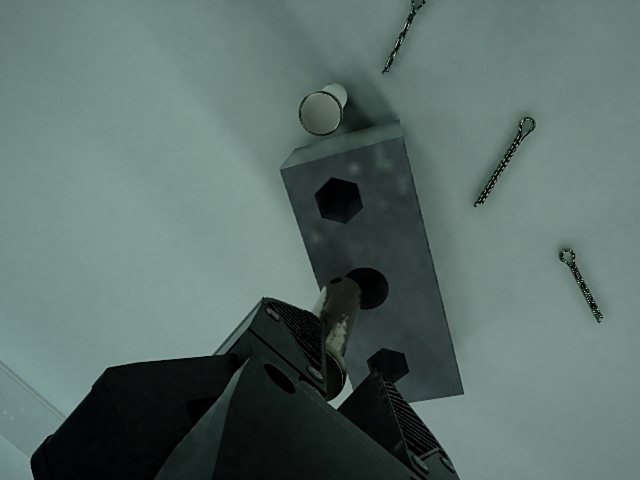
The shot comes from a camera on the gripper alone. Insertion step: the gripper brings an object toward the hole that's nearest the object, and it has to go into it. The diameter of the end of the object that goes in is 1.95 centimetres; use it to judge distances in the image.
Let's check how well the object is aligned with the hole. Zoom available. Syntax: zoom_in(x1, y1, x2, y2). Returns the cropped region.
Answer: zoom_in(260, 230, 420, 390)
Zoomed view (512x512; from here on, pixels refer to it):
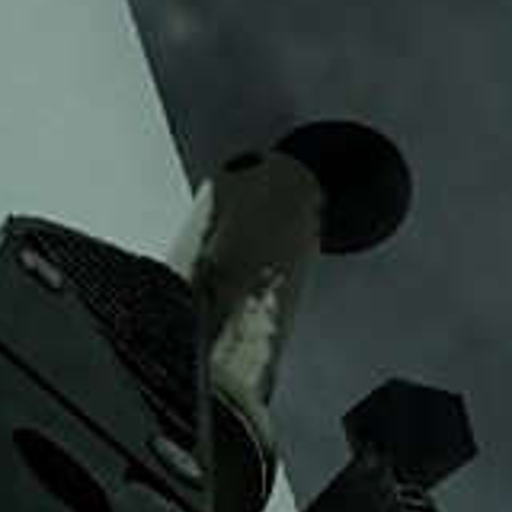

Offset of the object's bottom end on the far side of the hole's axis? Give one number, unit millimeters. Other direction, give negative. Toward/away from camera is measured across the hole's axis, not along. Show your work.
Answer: Leading end at [264, 207], hole at [335, 188]
Gap along the axis ≈ 14.4 mm
Pushed straight in, it lands at [271, 163]
Its miss has a component of 17.6 px towards the camera
Scale that way ≈ 5.65 px/mm
Offset = 17.6 / 5.65 = 3.1 mm
So: -3.1

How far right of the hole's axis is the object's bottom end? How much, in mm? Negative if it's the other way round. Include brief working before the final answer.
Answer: Leading end at [264, 207], hole at [335, 188]
Gap along the axis ≈ 14.4 mm
Pushed straight in, it lands at [271, 163]
Its miss has a component of 67.0 px left
Scale that way ≈ 6.37 px/mm
Offset = 67.0 / 6.37 = 10.5 mm
So: -10.5

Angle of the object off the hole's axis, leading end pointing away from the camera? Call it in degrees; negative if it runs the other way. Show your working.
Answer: Leading end at [264, 207]
30 mm back along its center line: [221, 308]
If it were straight, that would be at [247, 317]
The difference has a component of 4.4 px towards the camera
At about 6.5 px/mm, that's 4.4 / 6.5 = 0.7 mm
Its tail end leans asin(0.7 / 30) = 1° that way, so its leading end points away from the camera
So: 1

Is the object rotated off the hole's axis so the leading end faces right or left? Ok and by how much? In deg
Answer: right, 7°
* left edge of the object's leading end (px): [200, 196]
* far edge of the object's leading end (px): [258, 264]
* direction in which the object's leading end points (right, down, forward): [0.23, -0.34, 0.91]
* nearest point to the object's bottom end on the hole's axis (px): [332, 234]
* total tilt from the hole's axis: 7°
